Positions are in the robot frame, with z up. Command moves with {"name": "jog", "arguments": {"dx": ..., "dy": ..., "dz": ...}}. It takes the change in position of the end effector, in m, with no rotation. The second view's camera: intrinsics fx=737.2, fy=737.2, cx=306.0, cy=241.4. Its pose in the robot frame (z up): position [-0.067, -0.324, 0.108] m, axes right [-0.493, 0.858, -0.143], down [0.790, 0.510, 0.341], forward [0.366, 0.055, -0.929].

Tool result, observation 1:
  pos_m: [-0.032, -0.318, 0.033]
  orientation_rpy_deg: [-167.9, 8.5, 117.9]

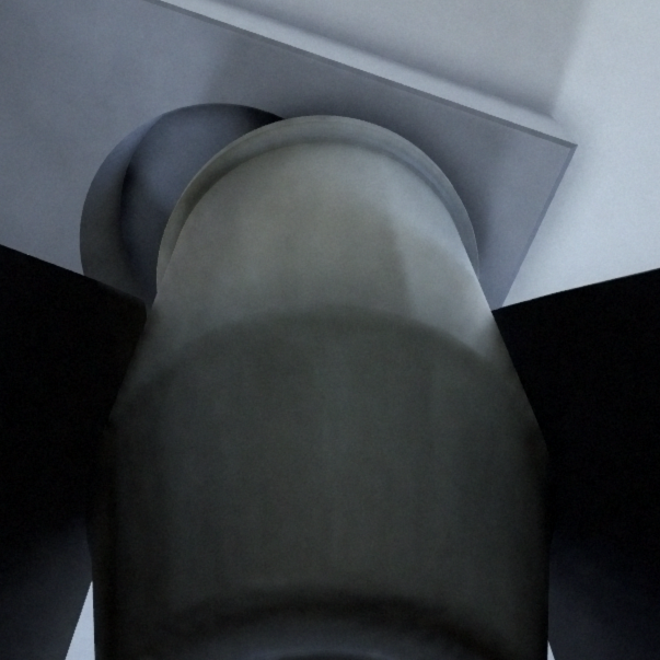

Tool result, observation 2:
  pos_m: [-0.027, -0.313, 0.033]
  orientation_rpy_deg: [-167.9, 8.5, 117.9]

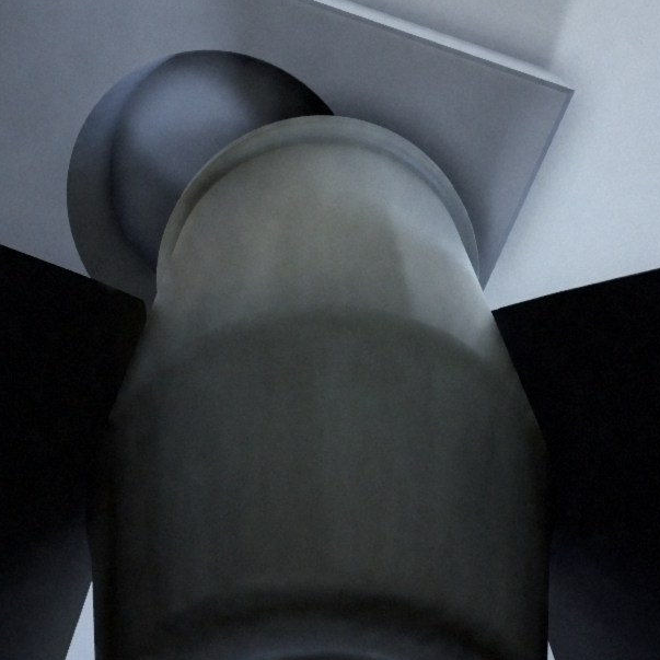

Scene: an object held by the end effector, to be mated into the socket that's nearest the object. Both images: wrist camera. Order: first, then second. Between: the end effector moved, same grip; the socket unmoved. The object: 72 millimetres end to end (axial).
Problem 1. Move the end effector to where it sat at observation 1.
{"name": "jog", "arguments": {"dx": -0.005, "dy": -0.005, "dz": 0.000}}
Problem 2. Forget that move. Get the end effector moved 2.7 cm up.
{"name": "jog", "arguments": {"dx": 0.000, "dy": 0.000, "dz": 0.027}}
